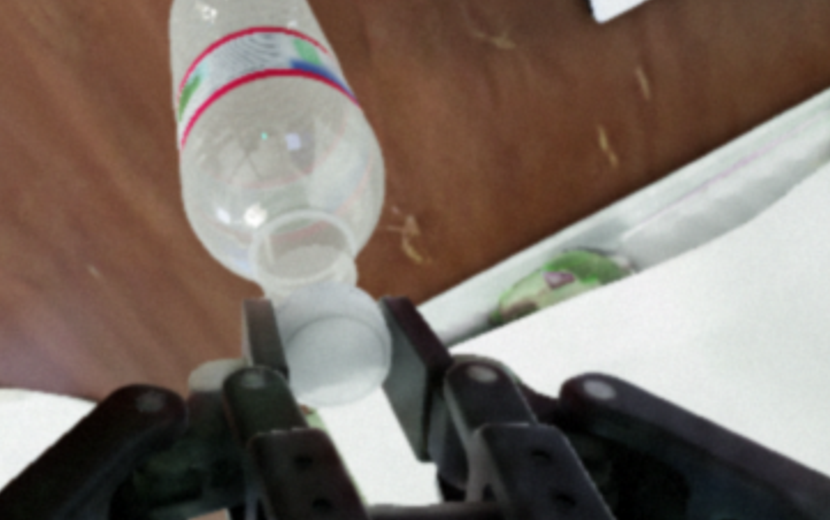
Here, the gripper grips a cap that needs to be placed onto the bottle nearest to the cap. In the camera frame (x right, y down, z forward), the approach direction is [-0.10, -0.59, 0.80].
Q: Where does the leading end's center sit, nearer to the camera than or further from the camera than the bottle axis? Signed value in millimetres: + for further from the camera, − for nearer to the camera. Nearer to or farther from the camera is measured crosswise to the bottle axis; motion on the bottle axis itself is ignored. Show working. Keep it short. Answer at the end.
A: Leading end at (324, 334), bottle at (310, 282)
Gap along the axis ≈ 16.8 mm
Pushed straight on, it lands at (312, 287)
Its miss has a component of 5.7 px further from the camera
Scale that way ≈ 2.86 px/mm
Offset = 5.7 / 2.86 = 2.0 mm
=> 2.0
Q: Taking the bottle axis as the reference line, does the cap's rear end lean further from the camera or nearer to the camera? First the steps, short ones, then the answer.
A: If it were straight, the cap would be seen about 47° from end-on
It's seen about 33° from end-on
Its rear end leans 47 - 33 = 14° nearer to the camera, so its leading end points further from the camera
=> nearer
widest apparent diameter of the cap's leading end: 120 px
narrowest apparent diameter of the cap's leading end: 102 px
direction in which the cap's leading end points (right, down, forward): [-0.05, -0.39, 0.92]
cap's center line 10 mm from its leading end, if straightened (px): (333, 365)
